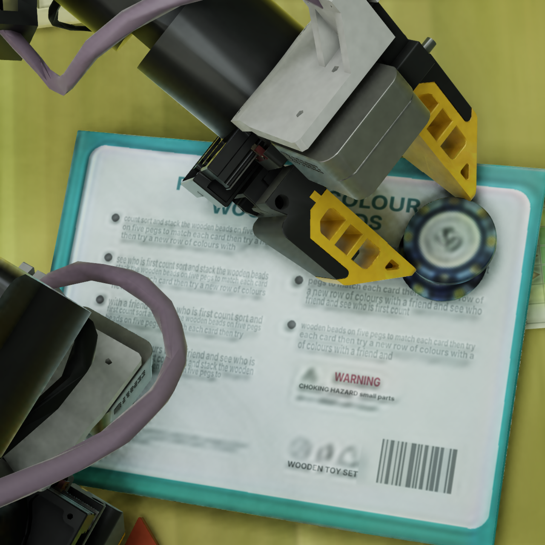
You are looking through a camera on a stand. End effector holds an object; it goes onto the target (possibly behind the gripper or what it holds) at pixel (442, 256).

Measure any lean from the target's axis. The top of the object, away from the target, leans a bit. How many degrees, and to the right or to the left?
8° to the left
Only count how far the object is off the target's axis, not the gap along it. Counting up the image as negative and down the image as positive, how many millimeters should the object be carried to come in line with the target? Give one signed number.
+3.6 mm
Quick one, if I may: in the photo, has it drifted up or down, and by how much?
Up, 3.6 mm
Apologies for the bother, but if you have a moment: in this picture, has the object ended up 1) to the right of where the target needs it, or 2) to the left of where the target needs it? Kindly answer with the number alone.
1
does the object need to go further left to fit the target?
yes
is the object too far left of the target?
no
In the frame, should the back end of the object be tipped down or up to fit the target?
down
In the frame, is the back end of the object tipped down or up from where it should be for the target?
up
